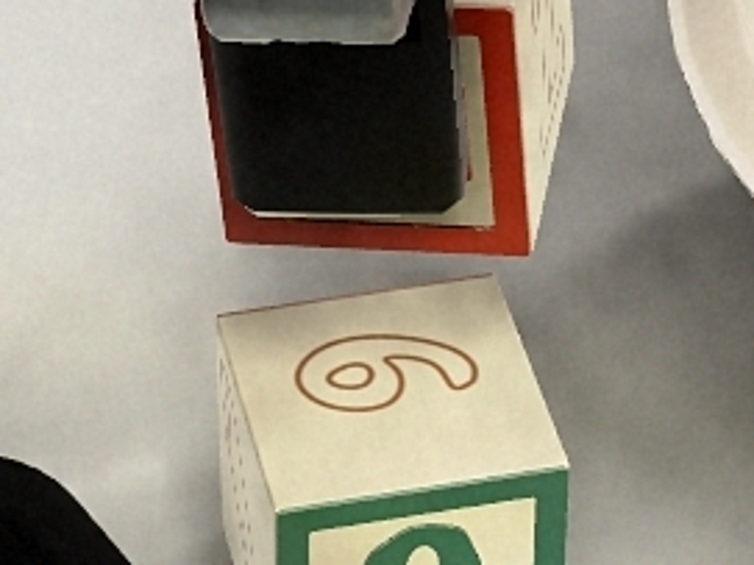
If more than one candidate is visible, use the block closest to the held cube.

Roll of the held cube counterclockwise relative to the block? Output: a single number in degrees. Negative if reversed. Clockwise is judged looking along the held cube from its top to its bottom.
-22
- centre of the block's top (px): (388, 388)
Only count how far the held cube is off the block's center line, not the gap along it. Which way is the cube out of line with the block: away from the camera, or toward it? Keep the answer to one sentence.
It is out of line away from the camera.
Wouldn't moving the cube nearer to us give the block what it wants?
Yes
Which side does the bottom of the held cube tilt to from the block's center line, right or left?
right
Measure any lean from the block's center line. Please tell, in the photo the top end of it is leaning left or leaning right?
left
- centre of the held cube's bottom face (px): (403, 149)
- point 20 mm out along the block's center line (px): (388, 234)
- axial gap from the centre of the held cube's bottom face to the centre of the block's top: 25 mm
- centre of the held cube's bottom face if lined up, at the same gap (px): (388, 196)
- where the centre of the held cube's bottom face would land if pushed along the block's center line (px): (402, 340)
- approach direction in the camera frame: [0.05, 0.74, 0.68]
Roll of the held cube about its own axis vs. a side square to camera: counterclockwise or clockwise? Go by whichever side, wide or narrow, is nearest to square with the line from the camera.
clockwise
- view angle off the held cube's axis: 51°
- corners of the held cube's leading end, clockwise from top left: (282, 47), (575, 56), (532, 258), (224, 244)
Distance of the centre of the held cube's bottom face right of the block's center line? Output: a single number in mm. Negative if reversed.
1
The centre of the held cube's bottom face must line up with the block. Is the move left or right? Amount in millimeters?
left, 1 mm
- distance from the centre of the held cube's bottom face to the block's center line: 7 mm
